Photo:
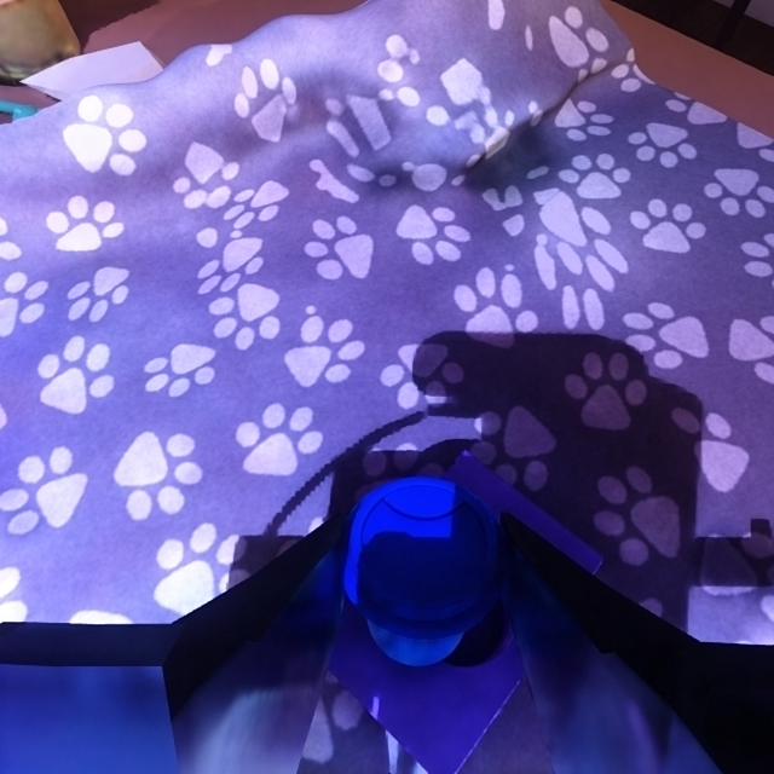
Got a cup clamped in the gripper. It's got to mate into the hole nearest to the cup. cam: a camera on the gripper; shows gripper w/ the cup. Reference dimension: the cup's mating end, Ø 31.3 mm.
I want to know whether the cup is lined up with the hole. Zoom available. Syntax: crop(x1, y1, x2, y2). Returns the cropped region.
crop(240, 424, 590, 774)
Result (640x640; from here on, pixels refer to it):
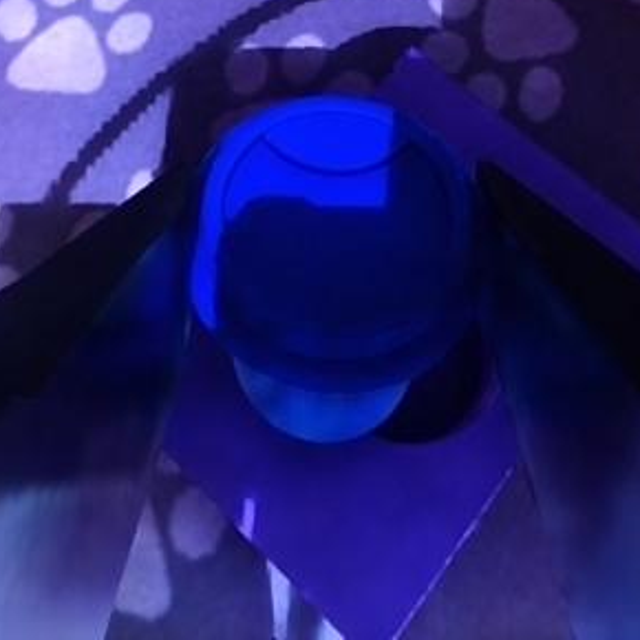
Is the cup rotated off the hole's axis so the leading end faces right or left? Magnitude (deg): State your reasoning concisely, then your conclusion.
Leading end at [322, 350]
30 mm back along its center line: [330, 261]
If it were straight, that would be at [327, 324]
The difference has a component of 5.0 px right
At about 7.77 px/mm, that's 5.0 / 7.77 = 0.6 mm
Its rear end leans asin(0.6 / 30) = 1° that way, so its leading end points left
=> Left, 1°
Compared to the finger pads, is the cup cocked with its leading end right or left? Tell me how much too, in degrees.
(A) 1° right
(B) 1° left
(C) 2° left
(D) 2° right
C
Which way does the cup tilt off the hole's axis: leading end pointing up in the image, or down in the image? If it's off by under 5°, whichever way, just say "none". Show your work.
Leading end at [322, 350]
30 mm back along its center line: [330, 261]
If it were straight, that would be at [327, 324]
The difference has a component of 64.8 px up in the image
At about 8.17 px/mm, that's 64.8 / 8.17 = 7.9 mm
Its rear end leans asin(7.9 / 30) = 15° that way, so its leading end points down in the image
=> Down
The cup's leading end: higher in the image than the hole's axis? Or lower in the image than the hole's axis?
Lower
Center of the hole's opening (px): [407, 327]
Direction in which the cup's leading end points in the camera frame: [0.00, 0.68, 0.73]
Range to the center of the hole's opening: 17.5 cm
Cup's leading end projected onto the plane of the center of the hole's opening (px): [321, 353]
